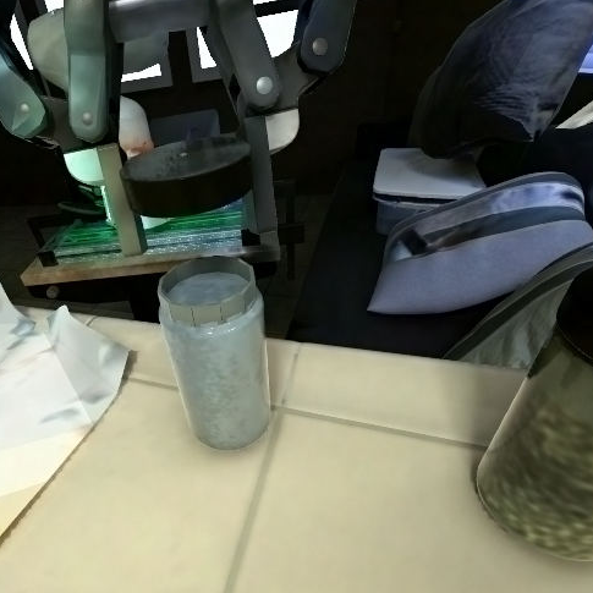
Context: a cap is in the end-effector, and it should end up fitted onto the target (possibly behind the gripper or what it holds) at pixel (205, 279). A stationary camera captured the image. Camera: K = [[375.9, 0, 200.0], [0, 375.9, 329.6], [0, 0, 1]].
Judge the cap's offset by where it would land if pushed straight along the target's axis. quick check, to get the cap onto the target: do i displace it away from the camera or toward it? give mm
toward the camera, 7.1 mm
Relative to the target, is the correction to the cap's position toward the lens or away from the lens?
Toward the lens
